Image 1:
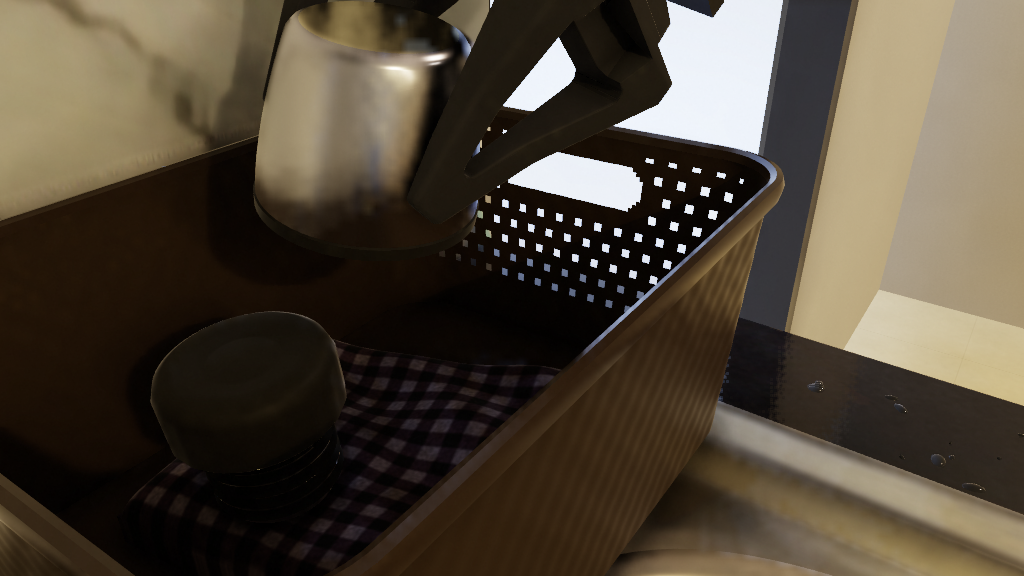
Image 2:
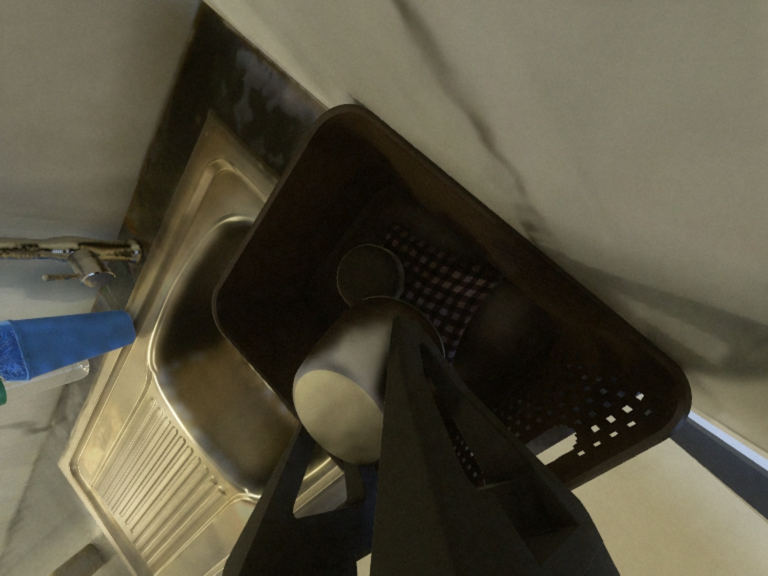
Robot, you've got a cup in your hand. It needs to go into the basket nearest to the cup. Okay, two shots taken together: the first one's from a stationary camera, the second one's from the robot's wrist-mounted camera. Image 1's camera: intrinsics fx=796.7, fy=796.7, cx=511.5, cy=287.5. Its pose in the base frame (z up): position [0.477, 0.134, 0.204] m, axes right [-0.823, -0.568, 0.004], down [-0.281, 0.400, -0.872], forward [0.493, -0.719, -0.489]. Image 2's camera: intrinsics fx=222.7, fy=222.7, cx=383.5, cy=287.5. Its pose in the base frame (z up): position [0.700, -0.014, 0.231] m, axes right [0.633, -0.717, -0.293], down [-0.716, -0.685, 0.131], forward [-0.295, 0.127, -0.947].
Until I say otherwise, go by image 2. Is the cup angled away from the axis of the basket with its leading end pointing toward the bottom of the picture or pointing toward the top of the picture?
up
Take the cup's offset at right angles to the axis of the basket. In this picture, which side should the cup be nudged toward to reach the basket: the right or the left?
It should be nudged toward the left.
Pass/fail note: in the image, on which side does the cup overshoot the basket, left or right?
Right
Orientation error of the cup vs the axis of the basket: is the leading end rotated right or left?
right
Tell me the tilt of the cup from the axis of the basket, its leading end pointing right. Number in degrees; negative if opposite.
6
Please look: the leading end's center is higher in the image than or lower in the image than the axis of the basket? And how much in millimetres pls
lower, 0.8 mm
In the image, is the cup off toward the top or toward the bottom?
Bottom
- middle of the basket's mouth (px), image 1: (367, 224)
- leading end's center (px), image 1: (368, 202)
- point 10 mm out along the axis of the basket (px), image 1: (364, 193)
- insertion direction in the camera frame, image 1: [0.00, 0.87, 0.49]
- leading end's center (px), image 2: (388, 348)
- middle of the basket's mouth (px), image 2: (386, 342)
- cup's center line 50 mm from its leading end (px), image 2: (341, 413)
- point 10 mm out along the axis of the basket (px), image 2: (381, 348)
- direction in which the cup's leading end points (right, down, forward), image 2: [0.39, -0.28, 0.88]
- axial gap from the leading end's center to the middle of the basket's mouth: 6.0 mm
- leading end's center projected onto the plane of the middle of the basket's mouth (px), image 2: (391, 344)
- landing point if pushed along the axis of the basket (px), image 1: (370, 220)
